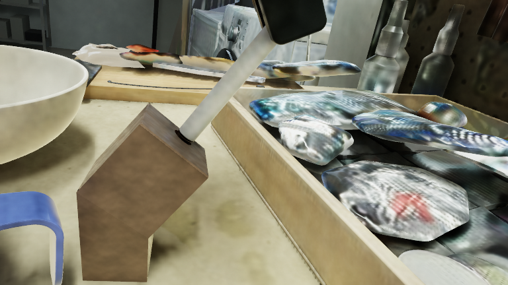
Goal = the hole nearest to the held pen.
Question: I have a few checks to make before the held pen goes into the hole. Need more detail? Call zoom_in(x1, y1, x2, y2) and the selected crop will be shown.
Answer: zoom_in(140, 70, 240, 170)
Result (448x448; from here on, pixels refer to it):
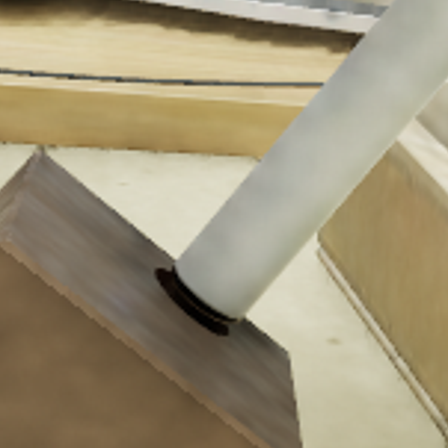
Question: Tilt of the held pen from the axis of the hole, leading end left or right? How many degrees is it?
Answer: right, 3 degrees
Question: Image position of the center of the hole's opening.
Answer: [192, 301]
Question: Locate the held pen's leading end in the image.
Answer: [202, 298]
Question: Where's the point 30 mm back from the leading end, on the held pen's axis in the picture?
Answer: [409, 52]
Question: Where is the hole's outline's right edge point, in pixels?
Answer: [228, 334]
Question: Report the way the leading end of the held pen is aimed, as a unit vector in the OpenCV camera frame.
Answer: [-0.65, 0.73, 0.18]
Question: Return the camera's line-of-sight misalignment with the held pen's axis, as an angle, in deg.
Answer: 73 degrees
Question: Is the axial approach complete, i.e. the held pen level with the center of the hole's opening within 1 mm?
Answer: yes
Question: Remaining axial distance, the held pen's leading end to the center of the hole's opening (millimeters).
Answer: 0.8 mm
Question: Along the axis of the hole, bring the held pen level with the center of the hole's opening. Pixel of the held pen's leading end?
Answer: [196, 304]
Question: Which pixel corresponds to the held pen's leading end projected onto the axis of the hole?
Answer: [198, 295]
